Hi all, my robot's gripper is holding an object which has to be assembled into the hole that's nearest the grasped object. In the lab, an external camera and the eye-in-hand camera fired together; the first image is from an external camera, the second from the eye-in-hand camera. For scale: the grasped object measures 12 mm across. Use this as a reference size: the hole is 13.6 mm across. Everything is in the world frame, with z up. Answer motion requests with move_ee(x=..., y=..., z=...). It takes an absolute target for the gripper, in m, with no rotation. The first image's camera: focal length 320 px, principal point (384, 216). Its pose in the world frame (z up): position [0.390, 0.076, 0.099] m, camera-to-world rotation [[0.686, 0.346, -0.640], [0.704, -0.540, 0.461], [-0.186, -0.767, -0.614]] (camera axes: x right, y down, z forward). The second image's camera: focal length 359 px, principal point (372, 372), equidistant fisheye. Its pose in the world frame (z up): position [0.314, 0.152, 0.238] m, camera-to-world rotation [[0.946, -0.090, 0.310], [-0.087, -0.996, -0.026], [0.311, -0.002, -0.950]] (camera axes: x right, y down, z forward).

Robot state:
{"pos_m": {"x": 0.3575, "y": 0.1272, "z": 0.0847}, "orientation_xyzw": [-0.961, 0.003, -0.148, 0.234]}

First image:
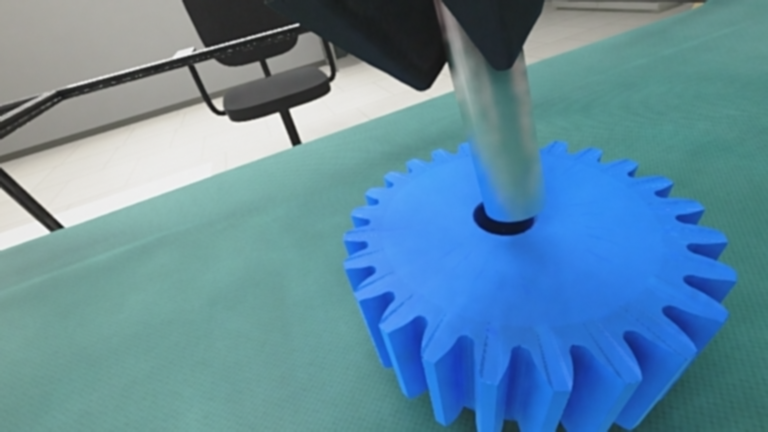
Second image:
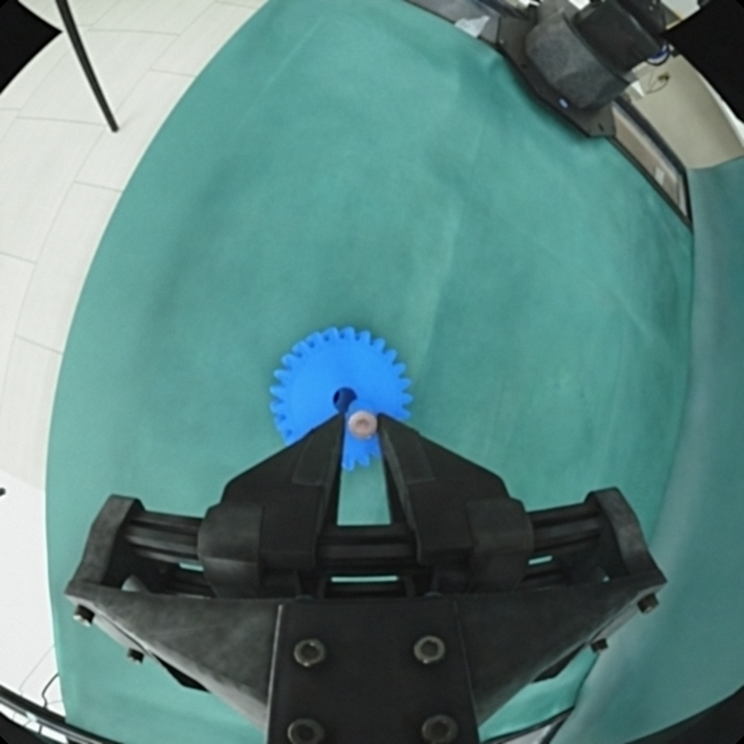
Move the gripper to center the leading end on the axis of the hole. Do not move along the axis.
move_ee(x=0.3522, y=0.1327, z=0.0847)
